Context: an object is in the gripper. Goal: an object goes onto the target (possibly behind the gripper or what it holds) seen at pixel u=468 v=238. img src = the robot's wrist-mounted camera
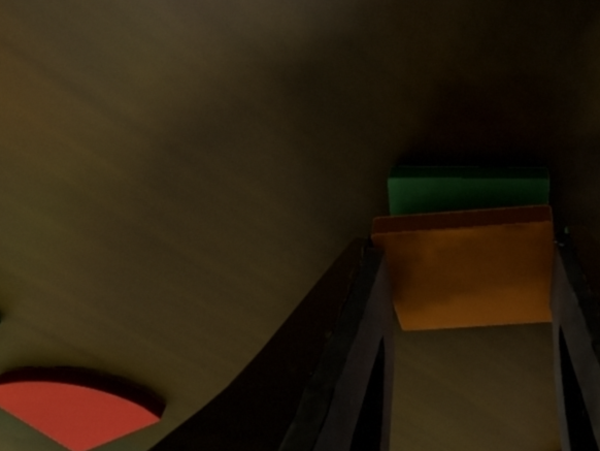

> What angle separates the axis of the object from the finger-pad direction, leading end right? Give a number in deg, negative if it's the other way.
0.9
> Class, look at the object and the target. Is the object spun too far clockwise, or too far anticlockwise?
anticlockwise
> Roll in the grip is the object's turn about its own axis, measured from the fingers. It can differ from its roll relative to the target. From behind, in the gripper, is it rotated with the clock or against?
against
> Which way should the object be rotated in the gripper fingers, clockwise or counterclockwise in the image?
Clockwise
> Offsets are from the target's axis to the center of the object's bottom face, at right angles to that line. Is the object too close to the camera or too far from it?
Too close
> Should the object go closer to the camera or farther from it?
Farther
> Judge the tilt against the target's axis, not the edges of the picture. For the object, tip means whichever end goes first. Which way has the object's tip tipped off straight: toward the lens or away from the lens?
Toward the lens, by 8.3°.
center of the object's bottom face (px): (470, 263)
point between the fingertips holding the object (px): (470, 264)
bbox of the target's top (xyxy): [386, 178, 550, 292]
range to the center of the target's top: 11.2 cm
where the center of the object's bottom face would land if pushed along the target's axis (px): (471, 226)
